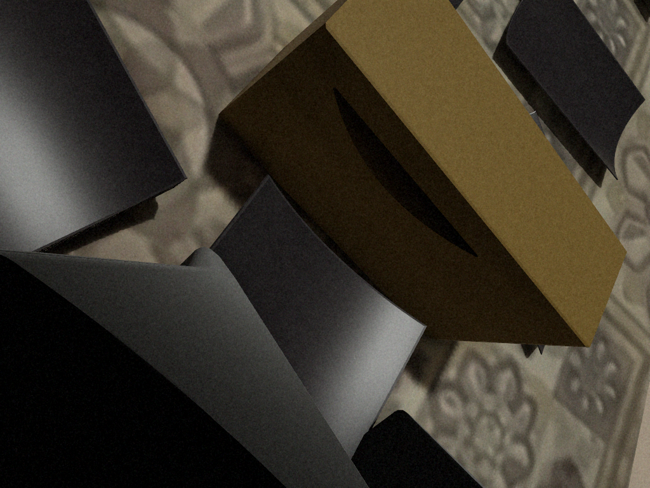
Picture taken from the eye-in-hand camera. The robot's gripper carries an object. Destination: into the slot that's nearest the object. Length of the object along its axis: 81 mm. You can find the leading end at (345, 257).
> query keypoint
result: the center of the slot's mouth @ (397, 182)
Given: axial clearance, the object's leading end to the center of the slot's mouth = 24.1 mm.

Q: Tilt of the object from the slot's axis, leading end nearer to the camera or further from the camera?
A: nearer
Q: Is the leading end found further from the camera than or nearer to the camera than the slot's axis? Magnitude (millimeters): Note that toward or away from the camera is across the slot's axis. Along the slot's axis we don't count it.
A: nearer, 1.8 mm
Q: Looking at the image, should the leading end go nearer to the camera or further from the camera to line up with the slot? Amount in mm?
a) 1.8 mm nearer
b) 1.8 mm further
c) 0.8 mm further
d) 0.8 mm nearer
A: b
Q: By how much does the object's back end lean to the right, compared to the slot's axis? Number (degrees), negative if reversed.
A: +2
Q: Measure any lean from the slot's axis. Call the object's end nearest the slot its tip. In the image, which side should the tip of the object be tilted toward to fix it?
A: Right
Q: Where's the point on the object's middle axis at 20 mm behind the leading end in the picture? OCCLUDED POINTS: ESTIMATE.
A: (294, 336)
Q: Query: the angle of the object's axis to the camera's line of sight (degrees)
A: 67 deg
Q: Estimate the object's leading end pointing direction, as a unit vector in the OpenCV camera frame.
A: [0.52, -0.76, 0.39]
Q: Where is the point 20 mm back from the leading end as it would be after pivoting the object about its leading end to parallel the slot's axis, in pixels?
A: (292, 334)
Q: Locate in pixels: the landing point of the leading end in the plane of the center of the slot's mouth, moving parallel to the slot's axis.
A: (400, 178)
